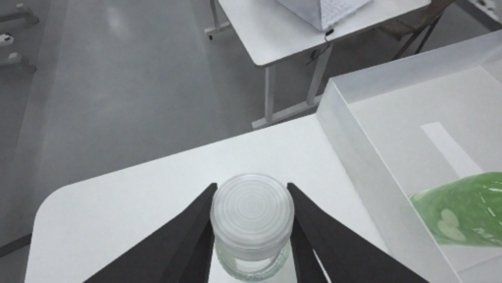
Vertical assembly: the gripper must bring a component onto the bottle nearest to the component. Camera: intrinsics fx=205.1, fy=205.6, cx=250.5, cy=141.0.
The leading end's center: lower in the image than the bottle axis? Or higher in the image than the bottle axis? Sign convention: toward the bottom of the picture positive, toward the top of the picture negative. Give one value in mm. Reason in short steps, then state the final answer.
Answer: Leading end at (252, 217), bottle at (249, 235)
Gap along the axis ≈ 13.9 mm
Pushed straight on, it lands at (253, 220)
Its miss has a component of 14.8 px toward the top of the picture
Scale that way ≈ 1.93 px/mm
Offset = 14.8 / 1.93 = 7.7 mm
=> -7.7
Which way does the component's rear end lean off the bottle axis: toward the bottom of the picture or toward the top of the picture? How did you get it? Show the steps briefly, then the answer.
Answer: Leading end at (252, 217)
10 mm back along its center line: (252, 207)
If it were straight, that would be at (251, 215)
The difference has a component of 8.1 px toward the top of the picture
At about 2.24 px/mm, that's 8.1 / 2.24 = 3.6 mm
Its rear end leans asin(3.6 / 10) = 21° that way, so its leading end points toward the bottom of the picture
=> Up
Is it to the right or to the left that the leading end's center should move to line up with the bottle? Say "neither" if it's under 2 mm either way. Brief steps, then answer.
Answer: Leading end at (252, 217), bottle at (249, 235)
Gap along the axis ≈ 13.9 mm
Pushed straight on, it lands at (253, 220)
Its miss has a component of 4.7 px to the right
Scale that way ≈ 1.78 px/mm
Offset = 4.7 / 1.78 = 2.6 mm
=> Left
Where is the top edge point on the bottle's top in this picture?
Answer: (249, 202)
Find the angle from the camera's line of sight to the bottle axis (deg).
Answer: 4°
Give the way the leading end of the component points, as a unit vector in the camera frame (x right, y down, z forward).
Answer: [0.03, 0.73, 0.68]
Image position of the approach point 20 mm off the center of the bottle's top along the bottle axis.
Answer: (246, 234)
